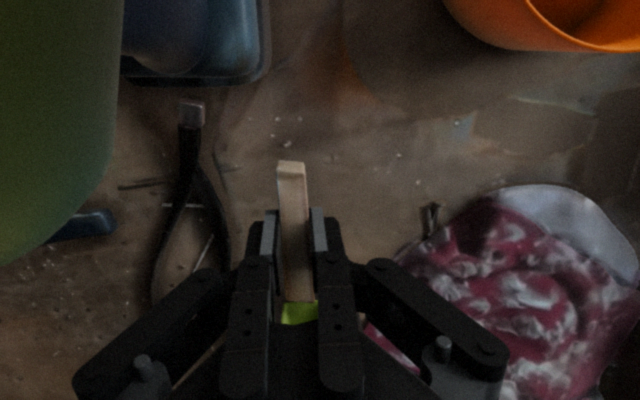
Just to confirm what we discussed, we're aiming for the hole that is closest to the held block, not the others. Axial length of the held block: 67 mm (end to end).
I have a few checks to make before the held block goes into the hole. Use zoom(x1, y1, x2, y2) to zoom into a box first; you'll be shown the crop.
zoom(150, 120, 430, 400)
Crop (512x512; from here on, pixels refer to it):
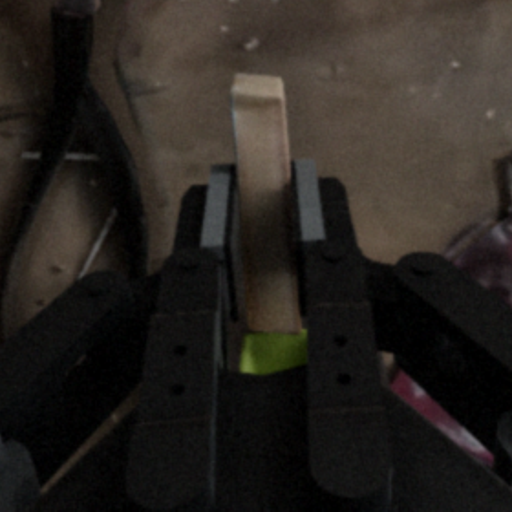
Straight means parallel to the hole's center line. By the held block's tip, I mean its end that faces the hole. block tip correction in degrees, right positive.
6
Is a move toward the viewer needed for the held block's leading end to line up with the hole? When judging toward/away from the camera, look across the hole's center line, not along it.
yes
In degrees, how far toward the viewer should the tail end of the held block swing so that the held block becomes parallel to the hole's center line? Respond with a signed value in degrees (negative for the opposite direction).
-1
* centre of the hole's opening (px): (281, 356)
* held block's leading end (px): (275, 318)
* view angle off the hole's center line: 58°
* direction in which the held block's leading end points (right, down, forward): [0.04, 0.95, 0.32]
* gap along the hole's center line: 5 mm
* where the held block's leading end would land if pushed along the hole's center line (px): (278, 335)
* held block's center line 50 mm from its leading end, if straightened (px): (245, 147)
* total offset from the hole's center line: 11 mm
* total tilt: 6°
